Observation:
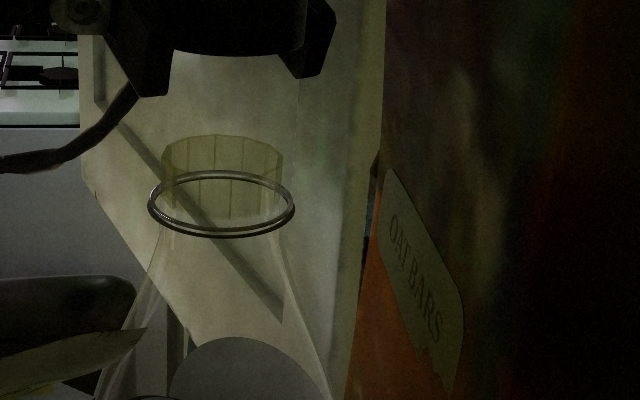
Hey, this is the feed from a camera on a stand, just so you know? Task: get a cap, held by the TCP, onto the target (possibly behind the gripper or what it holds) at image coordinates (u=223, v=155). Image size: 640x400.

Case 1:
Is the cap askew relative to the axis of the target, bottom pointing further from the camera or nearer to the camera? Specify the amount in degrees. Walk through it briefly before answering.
If it were straight, the cap would be seen about 74° from end-on
It's seen about 78° from end-on
Its tail end leans 78 - 74 = 4° further from the camera, so its bottom points nearer to the camera
Answer: Nearer, 4°
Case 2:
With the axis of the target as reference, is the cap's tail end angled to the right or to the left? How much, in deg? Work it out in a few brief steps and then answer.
Bottom at (232, 41)
10 mm back along its center line: (232, 3)
If it were straight, that would be at (233, 4)
The difference has a component of 0.4 px to the left
At about 3.84 px/mm, that's 0.4 / 3.84 = 0.1 mm
Its tail end leans asin(0.1 / 10) = 1° that way, so its bottom points to the right
Answer: Left, 1°
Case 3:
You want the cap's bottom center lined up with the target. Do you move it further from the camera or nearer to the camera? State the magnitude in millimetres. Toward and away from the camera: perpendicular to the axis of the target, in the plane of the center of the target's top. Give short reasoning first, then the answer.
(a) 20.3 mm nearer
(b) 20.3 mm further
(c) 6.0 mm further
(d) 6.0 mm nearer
Bottom at (232, 41), target at (223, 155)
Gap along the axis ≈ 30.2 mm
Pushed straight on, it lands at (228, 147)
Its miss has a component of 8.2 px further from the camera
Scale that way ≈ 1.36 px/mm
Offset = 8.2 / 1.36 = 6.0 mm
Answer: d
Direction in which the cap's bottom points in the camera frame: [-0.05, 0.93, 0.36]
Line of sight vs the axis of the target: 68°
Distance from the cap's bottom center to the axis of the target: 6.2 mm
